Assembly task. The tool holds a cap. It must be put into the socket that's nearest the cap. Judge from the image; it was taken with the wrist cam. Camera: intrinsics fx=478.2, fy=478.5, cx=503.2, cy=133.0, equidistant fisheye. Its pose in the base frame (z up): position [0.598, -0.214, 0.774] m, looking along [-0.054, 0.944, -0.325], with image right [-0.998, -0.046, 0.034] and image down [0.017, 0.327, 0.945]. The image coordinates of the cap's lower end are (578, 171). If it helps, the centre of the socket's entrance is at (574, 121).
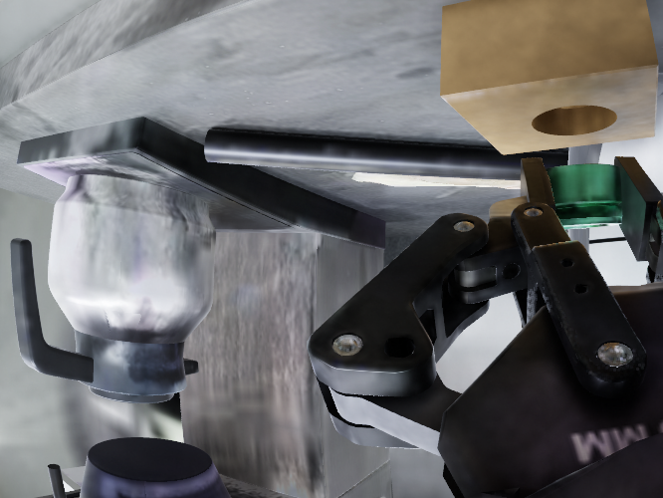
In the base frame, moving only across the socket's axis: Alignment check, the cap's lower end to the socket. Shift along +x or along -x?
-x
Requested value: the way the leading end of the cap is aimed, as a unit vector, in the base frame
[0.00, -0.08, -1.00]
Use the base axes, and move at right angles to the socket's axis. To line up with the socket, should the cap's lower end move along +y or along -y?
+y
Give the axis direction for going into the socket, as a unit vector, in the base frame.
[0.00, 0.00, -1.00]
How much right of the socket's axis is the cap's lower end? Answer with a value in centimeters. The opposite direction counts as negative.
-0.01
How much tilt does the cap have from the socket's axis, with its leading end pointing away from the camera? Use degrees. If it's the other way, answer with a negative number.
-4
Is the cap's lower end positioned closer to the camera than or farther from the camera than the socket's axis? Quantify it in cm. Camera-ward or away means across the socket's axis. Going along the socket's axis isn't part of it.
0.51 cm closer
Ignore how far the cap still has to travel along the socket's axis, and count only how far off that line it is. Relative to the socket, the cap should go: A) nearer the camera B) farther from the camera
B
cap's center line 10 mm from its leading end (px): (580, 198)
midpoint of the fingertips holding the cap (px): (576, 182)
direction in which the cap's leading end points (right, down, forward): [-0.03, -0.97, 0.25]
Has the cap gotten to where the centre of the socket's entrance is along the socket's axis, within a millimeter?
no
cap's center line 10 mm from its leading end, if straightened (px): (580, 198)
